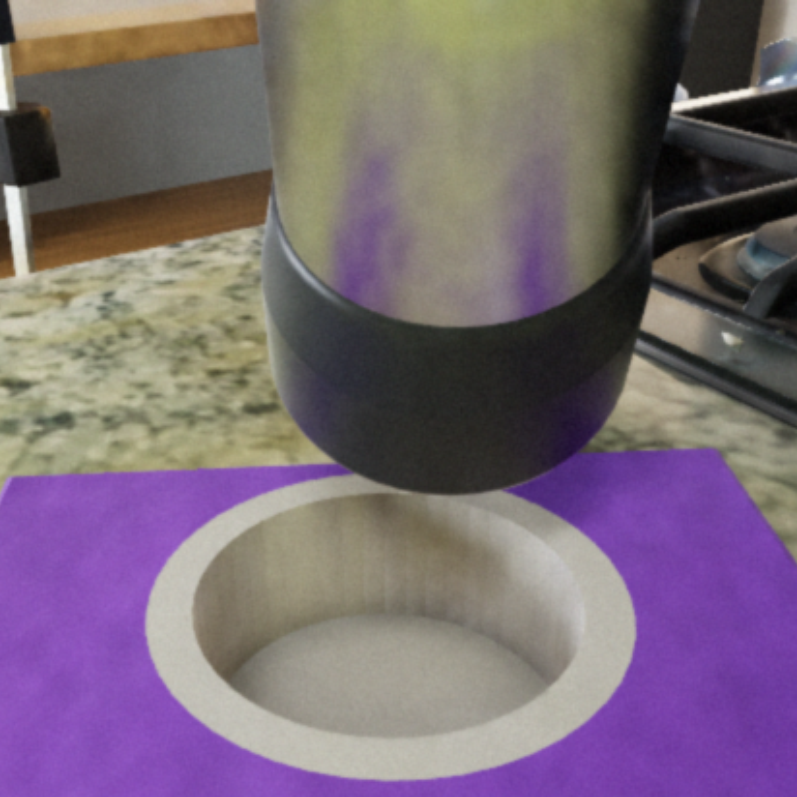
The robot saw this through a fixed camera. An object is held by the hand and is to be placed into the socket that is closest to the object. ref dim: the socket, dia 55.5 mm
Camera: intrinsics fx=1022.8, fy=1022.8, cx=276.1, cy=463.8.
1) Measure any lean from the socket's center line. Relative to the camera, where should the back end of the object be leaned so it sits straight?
Away from the camera

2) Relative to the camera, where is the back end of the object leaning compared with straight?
Toward the camera

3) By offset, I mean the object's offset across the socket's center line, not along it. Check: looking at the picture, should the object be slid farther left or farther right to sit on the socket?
Farther left

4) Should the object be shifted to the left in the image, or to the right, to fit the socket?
It should be shifted to the left.

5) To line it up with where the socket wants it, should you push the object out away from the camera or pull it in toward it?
Pull in

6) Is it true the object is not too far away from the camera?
No
